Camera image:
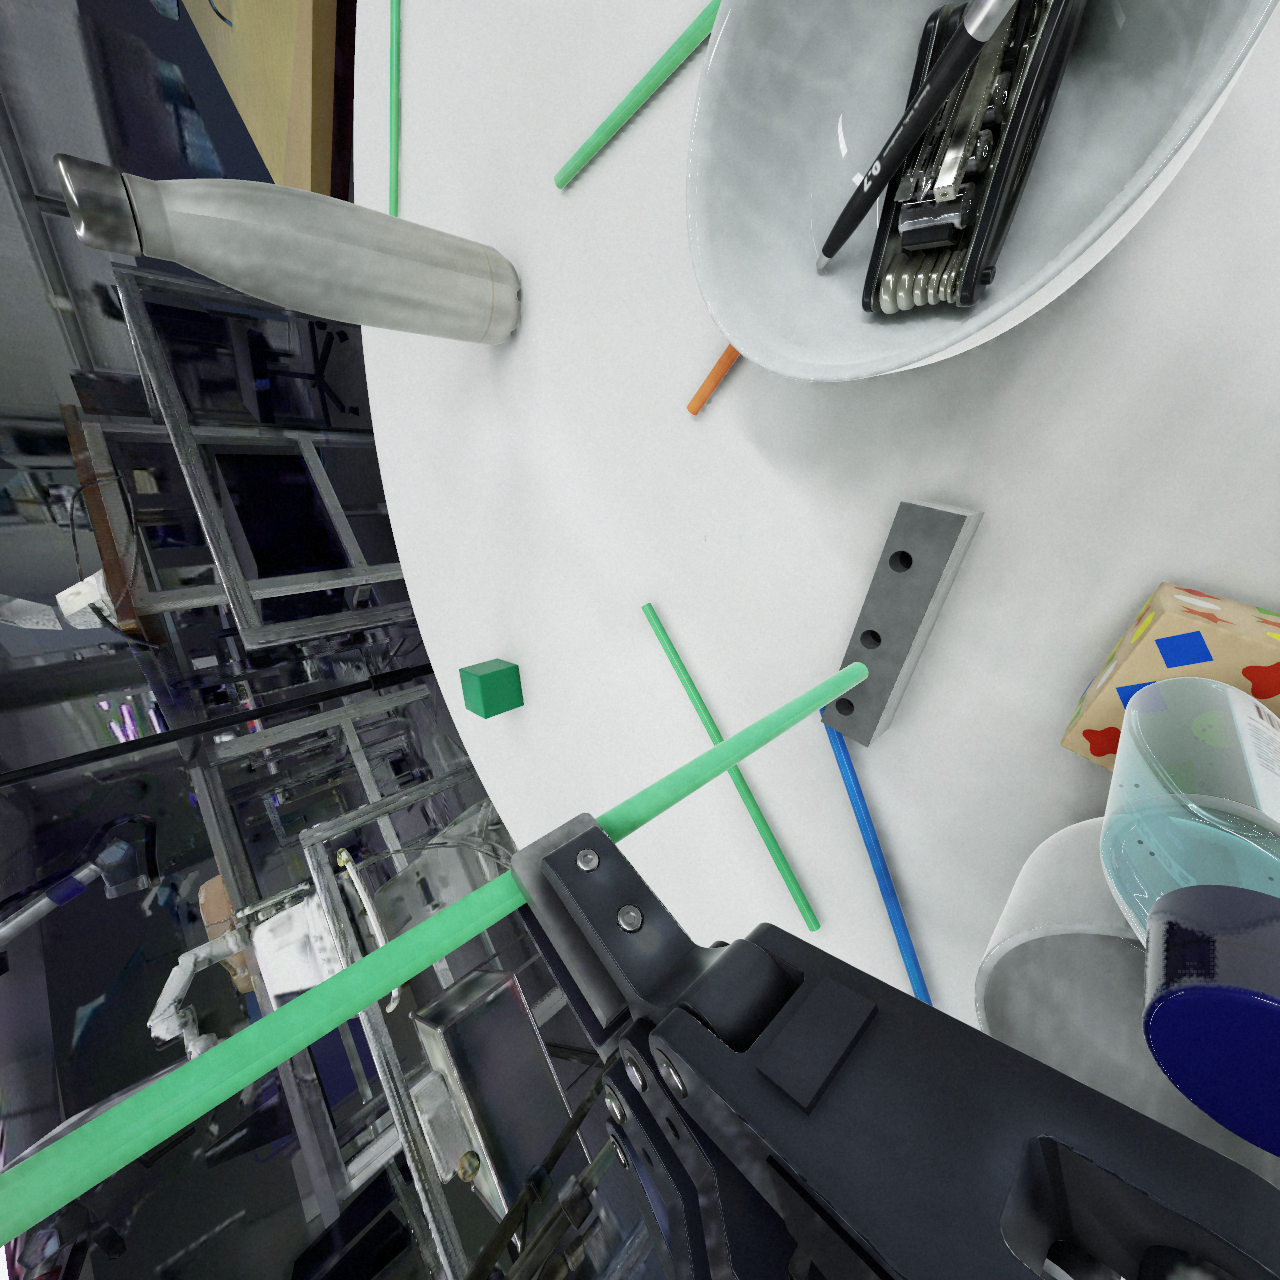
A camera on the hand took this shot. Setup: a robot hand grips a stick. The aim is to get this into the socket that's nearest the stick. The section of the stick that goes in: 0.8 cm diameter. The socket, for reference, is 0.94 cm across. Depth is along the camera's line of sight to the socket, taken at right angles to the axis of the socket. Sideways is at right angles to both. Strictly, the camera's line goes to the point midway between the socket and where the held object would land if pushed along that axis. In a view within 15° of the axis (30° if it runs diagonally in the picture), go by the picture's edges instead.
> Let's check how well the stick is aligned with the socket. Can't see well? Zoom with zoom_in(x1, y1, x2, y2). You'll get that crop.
zoom_in(810, 600, 960, 750)
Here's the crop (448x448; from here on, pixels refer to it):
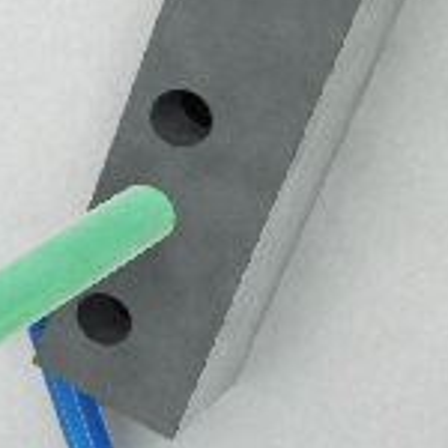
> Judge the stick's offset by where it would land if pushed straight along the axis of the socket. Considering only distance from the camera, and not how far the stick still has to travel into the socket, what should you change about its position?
Move it farther from the camera
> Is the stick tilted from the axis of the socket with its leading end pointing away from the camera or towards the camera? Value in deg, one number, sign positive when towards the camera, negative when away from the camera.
6
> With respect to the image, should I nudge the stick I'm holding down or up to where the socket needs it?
up
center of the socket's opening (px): (180, 118)
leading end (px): (145, 212)
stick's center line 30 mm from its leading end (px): (27, 287)
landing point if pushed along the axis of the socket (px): (238, 154)
